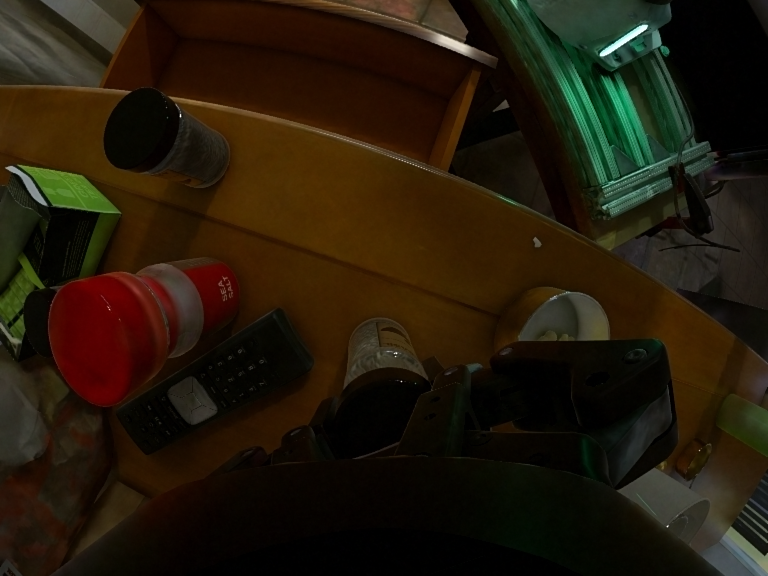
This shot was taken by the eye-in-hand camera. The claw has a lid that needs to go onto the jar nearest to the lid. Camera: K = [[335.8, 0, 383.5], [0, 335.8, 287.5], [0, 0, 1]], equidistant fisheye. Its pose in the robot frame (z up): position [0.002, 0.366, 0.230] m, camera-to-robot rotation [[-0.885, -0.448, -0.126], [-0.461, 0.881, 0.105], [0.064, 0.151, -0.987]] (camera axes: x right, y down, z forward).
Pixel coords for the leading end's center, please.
(389, 415)
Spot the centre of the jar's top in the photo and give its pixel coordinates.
(386, 391)
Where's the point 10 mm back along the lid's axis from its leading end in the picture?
(390, 427)
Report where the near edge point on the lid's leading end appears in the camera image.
(381, 367)
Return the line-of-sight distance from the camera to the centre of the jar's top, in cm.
17.4 cm
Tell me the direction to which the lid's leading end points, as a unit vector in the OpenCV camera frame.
[-0.05, -0.14, 0.99]
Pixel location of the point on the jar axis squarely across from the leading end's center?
(392, 424)
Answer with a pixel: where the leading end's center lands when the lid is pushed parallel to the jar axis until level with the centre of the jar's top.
(384, 383)
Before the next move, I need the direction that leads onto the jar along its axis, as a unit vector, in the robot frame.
[0.00, 0.00, -1.00]
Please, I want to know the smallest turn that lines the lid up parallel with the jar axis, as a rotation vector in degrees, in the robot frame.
[0, -1, 0]
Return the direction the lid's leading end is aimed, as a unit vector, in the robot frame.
[-0.02, 0.00, -1.00]
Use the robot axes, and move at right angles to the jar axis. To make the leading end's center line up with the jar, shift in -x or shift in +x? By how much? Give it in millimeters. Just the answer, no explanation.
3.2 mm -x
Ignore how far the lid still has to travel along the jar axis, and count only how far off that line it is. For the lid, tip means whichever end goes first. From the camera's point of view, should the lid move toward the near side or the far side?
Toward the far side.
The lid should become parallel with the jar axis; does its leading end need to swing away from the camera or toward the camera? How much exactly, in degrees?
1 deg toward
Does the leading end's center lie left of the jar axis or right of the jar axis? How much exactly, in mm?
0.6 mm left
